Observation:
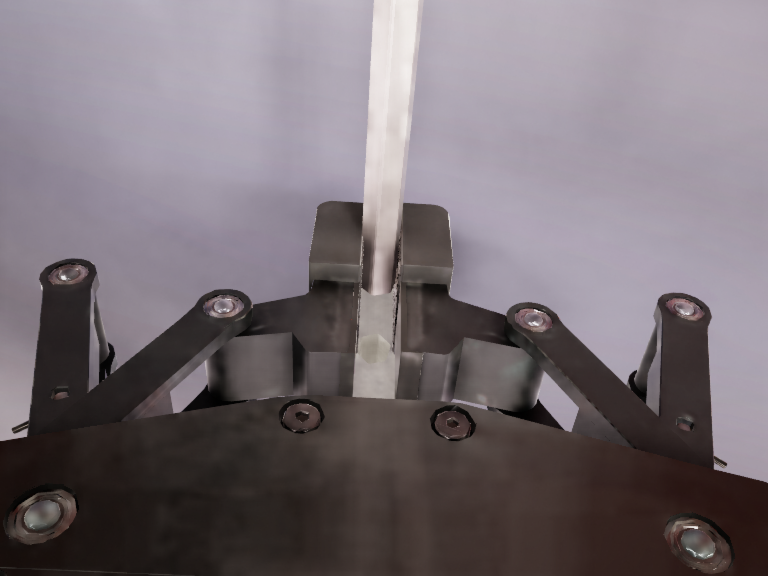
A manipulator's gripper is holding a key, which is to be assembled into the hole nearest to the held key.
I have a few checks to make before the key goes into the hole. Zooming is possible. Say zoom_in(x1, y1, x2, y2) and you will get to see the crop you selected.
zoom_in(130, 110, 530, 510)
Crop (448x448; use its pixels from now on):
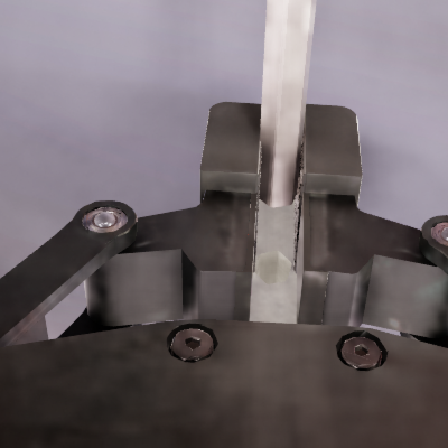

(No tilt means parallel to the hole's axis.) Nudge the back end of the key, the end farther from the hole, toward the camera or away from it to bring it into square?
Toward the camera

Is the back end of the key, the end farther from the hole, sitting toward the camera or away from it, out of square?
Away from it

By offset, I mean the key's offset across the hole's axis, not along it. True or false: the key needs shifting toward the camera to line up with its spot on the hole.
False

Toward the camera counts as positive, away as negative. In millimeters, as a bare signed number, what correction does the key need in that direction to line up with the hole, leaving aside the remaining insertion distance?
-3.9

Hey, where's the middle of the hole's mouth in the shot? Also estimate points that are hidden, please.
[272, 267]

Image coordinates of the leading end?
[276, 195]

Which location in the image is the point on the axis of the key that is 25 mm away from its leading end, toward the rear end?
[287, 54]

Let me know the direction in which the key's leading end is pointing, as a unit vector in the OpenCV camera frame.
[-0.06, 0.71, 0.70]

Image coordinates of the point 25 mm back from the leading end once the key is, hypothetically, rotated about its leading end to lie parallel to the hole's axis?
[285, 93]

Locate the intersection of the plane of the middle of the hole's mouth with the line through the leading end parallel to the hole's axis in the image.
[269, 286]
